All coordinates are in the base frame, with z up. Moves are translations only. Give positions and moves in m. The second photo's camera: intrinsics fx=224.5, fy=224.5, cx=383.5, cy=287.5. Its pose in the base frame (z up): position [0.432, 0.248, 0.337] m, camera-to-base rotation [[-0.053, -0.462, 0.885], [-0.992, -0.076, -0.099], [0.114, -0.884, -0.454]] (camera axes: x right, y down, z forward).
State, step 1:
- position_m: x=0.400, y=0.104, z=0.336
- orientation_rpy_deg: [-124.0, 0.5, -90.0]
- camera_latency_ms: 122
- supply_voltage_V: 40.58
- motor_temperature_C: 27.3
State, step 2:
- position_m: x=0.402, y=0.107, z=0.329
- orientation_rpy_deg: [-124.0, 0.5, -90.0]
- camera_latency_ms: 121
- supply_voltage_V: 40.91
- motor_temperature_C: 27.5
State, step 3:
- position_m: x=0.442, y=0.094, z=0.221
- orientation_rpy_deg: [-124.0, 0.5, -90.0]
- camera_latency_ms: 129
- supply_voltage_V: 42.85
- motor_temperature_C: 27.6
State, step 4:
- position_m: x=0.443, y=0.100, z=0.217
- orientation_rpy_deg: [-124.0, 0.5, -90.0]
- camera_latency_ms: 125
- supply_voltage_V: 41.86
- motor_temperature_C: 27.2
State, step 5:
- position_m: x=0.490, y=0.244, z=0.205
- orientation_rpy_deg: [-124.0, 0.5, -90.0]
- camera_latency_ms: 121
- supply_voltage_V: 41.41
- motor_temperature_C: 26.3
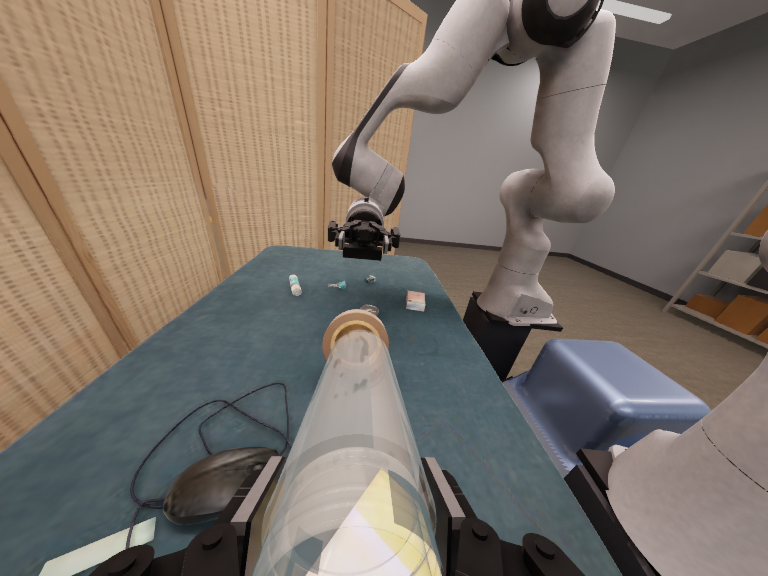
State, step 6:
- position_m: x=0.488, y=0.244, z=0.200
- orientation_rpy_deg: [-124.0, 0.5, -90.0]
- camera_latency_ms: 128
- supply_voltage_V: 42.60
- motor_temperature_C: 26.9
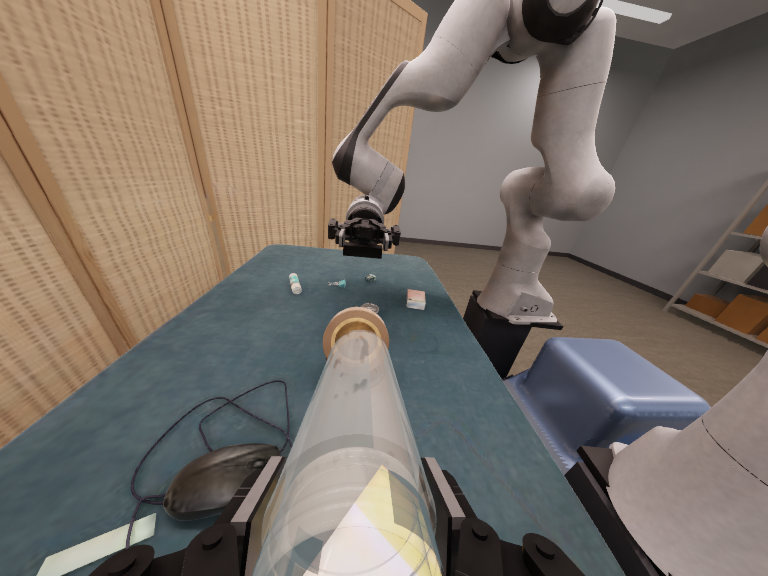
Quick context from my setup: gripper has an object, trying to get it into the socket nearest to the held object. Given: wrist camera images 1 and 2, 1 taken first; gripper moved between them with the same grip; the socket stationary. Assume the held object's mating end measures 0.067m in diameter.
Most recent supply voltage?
42.60 V

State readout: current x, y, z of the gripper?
x=0.488, y=0.244, z=0.200
